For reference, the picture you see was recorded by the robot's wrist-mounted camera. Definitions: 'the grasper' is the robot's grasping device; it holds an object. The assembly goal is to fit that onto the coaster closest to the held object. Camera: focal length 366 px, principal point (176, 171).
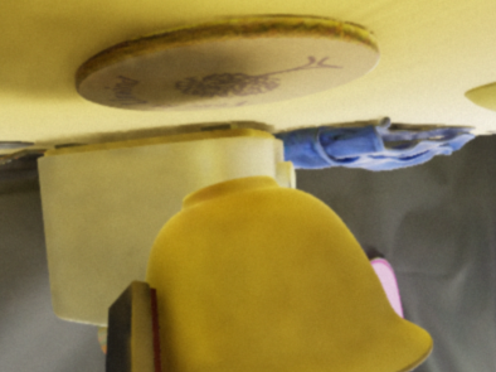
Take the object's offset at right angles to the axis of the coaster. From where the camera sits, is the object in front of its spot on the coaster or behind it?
behind

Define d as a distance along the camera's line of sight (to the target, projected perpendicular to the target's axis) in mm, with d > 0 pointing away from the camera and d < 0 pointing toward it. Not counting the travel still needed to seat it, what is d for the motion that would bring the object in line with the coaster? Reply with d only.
-4

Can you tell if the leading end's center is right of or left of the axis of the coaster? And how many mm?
0 mm

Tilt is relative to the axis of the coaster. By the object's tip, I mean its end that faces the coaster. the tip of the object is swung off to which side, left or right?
left

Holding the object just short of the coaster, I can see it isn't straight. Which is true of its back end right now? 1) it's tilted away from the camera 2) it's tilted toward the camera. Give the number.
2

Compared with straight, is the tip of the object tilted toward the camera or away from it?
The tip is tilted 15° away from the camera.

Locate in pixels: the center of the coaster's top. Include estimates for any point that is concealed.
(220, 87)

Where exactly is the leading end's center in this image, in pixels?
(227, 190)

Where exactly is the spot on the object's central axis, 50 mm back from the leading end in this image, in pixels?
(265, 338)

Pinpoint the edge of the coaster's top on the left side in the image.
(85, 101)

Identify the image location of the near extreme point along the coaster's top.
(217, 39)

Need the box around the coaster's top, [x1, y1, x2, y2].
[76, 35, 379, 112]

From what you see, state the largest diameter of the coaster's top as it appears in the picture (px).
305 px

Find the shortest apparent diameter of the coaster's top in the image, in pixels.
70 px

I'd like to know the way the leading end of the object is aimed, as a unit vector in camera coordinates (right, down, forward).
[-0.21, -0.94, 0.27]

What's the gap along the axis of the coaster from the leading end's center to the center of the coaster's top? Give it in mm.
36 mm
